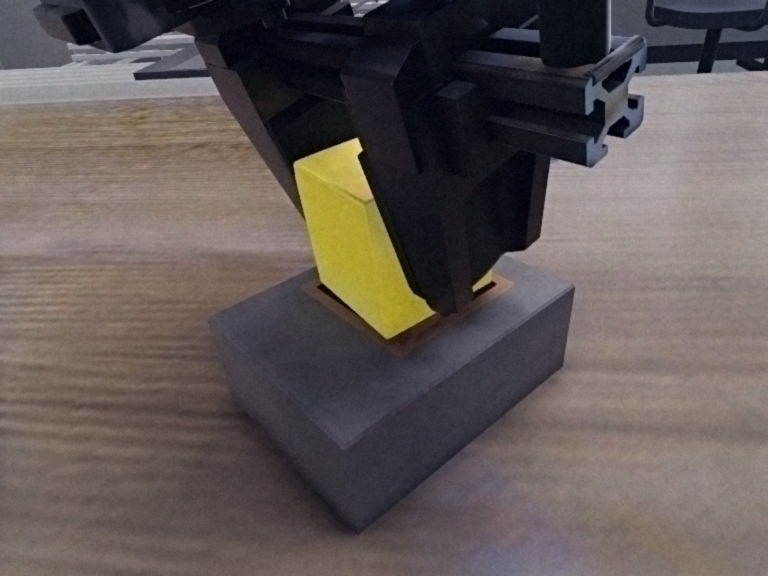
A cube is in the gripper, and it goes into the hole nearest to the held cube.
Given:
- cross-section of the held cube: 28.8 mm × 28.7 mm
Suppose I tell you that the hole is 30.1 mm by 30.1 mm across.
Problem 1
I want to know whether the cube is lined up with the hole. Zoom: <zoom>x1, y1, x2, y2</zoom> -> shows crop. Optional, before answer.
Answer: <zoom>230, 100, 610, 480</zoom>
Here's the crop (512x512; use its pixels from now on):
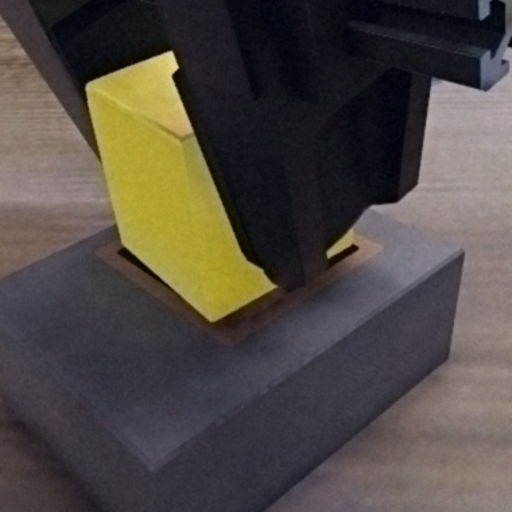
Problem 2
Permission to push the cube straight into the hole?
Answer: Not yet. Swing the cube's back end 4° to the right, pivoting on its bottom. Roll it 7° anticlockwise, as seen from its back end. Move the cube 0.6 mm further from the camera. Then slide it straight in.
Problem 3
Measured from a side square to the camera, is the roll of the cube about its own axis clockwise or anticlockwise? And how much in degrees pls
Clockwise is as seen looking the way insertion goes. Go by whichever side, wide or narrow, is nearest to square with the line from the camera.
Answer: 31° anticlockwise
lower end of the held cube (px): x=233, y=245
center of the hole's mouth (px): x=236, y=249
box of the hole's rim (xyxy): [114, 189, 361, 329]
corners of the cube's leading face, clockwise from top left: x=121, y=245, x=250, y=183, x=355, y=246, x=212, y=326
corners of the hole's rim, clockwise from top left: x=114, y=251, x=240, y=189, x=361, y=247, x=230, y=329
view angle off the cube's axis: 55°
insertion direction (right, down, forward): [0.07, 0.83, 0.56]
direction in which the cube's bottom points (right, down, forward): [0.13, 0.80, 0.58]
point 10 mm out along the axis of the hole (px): x=233, y=199
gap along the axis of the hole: 1.2 mm
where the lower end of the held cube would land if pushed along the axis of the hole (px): x=234, y=251
